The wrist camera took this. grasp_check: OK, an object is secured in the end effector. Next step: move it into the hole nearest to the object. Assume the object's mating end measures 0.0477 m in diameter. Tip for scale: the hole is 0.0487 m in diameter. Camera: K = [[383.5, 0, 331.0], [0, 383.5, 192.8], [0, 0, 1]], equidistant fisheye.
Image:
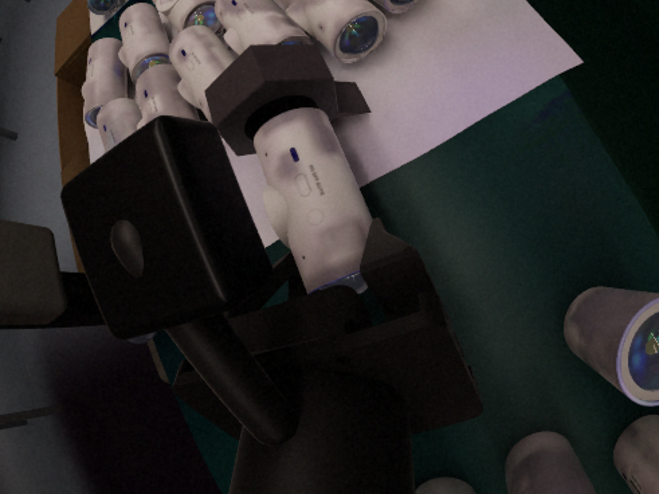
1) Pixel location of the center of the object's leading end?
(290, 130)

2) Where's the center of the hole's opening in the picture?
(281, 120)

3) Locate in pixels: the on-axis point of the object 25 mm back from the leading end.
(304, 165)

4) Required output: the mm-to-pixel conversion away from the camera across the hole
0.8

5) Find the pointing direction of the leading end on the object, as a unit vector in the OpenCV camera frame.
[-0.36, -0.88, 0.30]

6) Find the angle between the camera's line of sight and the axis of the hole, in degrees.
59

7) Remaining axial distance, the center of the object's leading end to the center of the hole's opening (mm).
10.7 mm

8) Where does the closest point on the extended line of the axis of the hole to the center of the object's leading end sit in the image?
(286, 134)

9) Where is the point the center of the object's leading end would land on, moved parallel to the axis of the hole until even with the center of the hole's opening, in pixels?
(284, 116)

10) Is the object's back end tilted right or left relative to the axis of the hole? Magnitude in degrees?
1° left

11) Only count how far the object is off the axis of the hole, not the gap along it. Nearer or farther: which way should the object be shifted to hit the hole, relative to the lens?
Farther

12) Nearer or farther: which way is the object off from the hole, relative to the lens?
Nearer

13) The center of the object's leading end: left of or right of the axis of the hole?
Right

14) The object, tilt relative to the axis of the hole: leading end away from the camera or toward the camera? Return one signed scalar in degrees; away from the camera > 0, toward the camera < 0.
-1

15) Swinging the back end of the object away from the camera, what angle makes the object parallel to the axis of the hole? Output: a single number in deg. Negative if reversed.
-1
